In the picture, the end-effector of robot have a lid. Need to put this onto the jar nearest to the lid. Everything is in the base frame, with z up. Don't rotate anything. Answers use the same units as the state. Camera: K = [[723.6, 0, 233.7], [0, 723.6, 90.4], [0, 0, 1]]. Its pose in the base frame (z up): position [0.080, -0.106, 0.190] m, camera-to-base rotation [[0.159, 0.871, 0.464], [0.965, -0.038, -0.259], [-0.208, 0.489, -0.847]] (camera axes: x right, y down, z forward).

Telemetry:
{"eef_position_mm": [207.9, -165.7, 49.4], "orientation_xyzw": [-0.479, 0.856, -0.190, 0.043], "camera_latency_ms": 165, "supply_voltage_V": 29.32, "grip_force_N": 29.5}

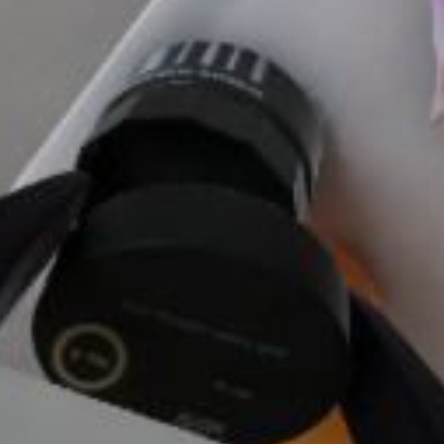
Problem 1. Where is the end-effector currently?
[207.9, -165.7, 49.4]

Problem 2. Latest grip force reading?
29.5 N

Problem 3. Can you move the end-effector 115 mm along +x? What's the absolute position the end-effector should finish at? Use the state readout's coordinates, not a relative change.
[322.9, -165.7, 49.4]
